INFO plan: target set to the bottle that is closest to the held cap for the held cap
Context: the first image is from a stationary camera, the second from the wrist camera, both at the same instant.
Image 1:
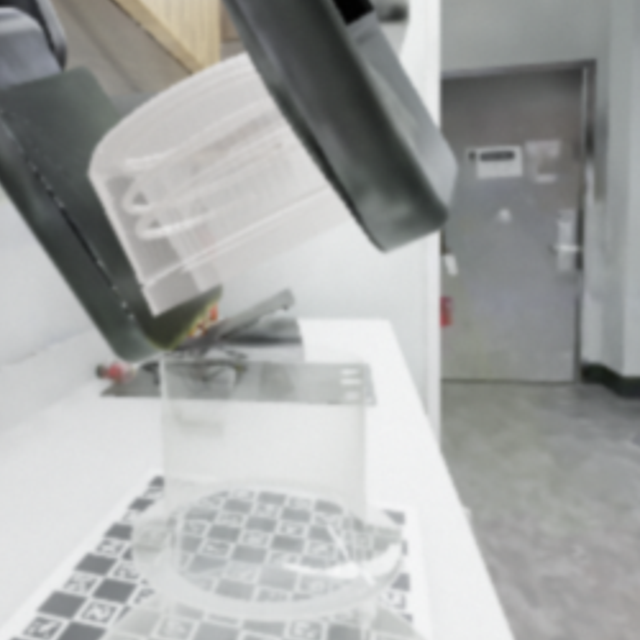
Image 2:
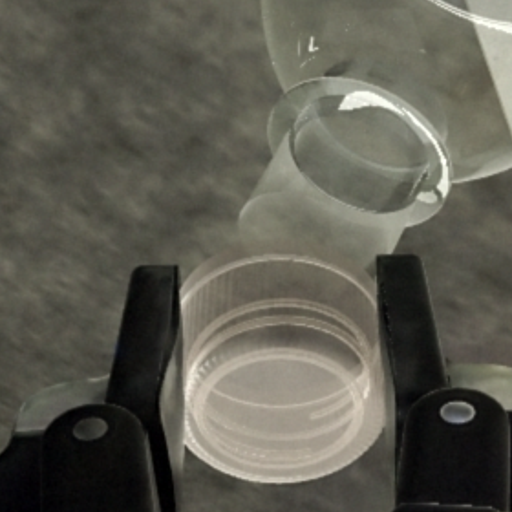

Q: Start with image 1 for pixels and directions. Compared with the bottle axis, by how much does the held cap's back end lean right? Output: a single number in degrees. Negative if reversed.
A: -25
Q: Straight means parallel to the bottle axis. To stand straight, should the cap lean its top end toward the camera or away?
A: toward
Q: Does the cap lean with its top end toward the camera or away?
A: away
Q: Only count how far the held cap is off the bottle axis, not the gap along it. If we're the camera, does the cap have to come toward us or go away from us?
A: toward us
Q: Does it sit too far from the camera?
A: Yes.
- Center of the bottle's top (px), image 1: (263, 517)
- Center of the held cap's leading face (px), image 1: (272, 258)
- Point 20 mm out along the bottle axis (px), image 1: (260, 349)
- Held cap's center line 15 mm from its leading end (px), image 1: (215, 145)
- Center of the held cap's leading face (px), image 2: (279, 318)
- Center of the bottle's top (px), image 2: (353, 164)
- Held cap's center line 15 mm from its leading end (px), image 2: (279, 392)
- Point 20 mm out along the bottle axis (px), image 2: (305, 254)
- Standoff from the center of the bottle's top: 30 mm
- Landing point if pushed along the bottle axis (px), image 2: (353, 179)
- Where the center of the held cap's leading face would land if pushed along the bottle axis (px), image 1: (276, 506)
